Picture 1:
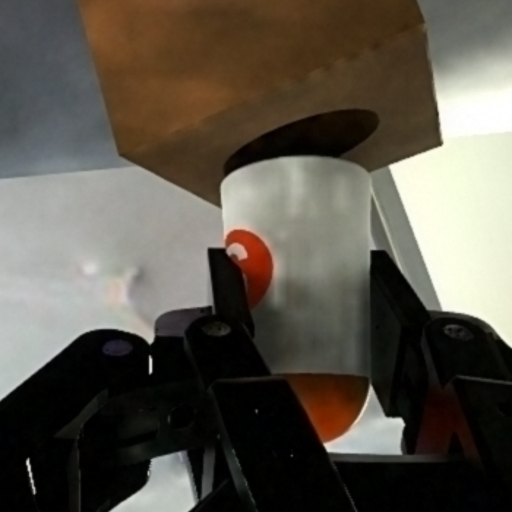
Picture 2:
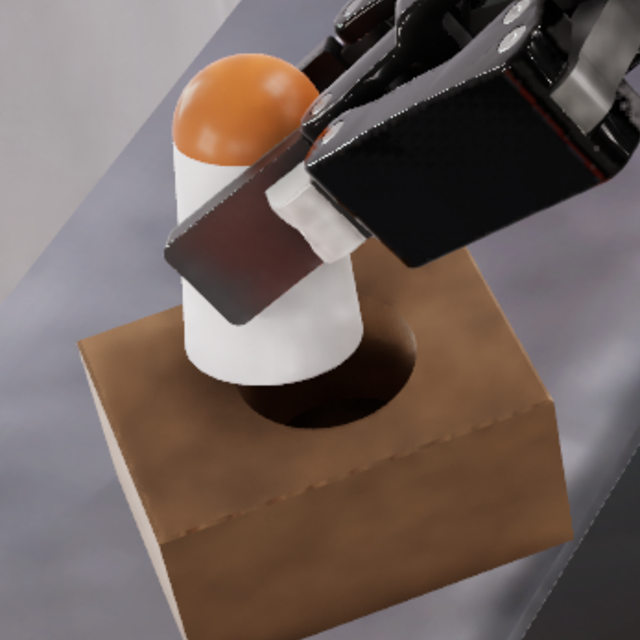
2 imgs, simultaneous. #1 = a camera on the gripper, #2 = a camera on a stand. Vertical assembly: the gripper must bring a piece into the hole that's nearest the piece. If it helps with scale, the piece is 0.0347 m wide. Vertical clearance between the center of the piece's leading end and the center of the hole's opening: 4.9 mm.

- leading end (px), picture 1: (294, 183)
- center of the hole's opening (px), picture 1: (299, 148)
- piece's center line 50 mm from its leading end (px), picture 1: (302, 398)
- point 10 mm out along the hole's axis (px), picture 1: (313, 189)
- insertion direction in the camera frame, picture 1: [-0.25, -0.94, 0.22]
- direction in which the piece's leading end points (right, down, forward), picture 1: [0.01, -0.97, 0.25]
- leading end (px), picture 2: (274, 340)
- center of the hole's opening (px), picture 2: (324, 359)
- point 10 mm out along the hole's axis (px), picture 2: (317, 324)
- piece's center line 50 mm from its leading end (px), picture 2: (248, 111)
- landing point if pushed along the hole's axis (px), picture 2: (278, 357)
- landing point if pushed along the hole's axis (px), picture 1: (288, 164)
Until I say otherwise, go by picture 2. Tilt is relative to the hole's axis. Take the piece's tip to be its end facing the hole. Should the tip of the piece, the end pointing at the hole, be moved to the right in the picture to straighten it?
Yes
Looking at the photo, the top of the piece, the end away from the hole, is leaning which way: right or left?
right
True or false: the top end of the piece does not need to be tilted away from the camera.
True
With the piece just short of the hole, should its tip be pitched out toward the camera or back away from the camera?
Back away from the camera
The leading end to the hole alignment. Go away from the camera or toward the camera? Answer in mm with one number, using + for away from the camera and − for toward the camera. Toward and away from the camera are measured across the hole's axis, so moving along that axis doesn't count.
-3.5
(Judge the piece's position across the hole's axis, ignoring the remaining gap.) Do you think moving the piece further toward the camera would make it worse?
No
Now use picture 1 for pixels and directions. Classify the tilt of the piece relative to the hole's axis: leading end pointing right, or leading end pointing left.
right
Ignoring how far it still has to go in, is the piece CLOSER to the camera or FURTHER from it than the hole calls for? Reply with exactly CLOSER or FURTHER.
FURTHER
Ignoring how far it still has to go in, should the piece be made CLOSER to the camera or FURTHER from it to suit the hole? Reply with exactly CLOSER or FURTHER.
CLOSER
